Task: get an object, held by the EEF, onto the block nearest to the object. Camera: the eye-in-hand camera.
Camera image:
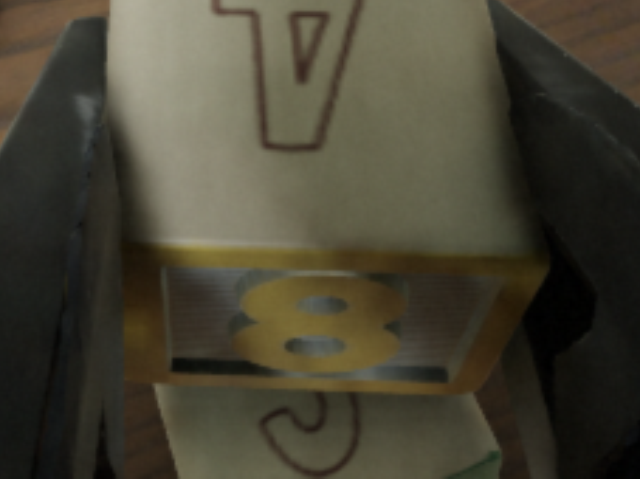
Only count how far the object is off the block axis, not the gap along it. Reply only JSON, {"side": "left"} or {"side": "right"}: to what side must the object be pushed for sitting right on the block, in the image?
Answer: {"side": "left"}

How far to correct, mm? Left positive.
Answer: 1.7 mm

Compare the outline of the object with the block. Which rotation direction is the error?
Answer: Clockwise

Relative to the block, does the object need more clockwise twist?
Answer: No.

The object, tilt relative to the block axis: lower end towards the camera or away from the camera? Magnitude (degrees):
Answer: Away, 1°

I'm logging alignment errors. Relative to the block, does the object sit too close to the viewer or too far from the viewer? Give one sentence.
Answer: It sits too far from the viewer.

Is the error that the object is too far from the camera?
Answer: Yes

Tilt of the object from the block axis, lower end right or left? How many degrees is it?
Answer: Left, 7°

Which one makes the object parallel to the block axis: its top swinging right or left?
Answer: Left
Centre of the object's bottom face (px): [283, 204]
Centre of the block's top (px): [292, 340]
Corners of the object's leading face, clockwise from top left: [135, 55], [414, 59], [475, 398], [120, 385]
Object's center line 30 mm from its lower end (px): [302, 39]
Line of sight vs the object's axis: 22°
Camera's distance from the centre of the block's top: 12.7 cm
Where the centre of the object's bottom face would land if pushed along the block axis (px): [297, 282]
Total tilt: 7°
